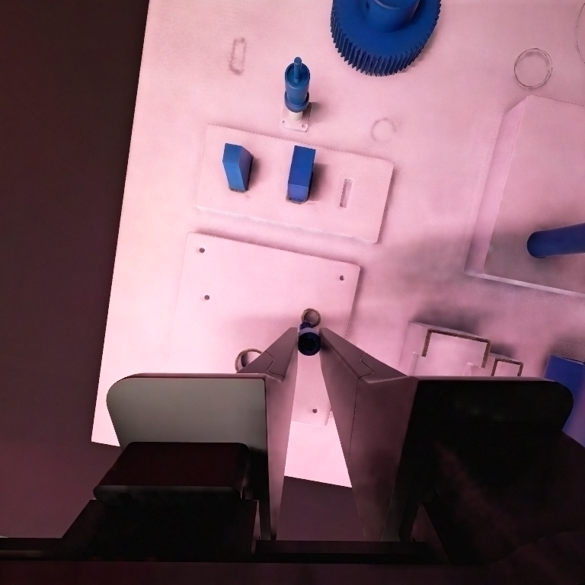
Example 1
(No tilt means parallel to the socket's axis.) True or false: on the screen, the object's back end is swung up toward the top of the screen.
False
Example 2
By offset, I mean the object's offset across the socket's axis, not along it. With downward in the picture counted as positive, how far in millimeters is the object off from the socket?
+6 mm
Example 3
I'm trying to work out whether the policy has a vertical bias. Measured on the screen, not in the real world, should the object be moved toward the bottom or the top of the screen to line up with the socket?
Top
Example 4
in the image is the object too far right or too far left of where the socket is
too far left
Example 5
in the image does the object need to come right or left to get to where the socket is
right
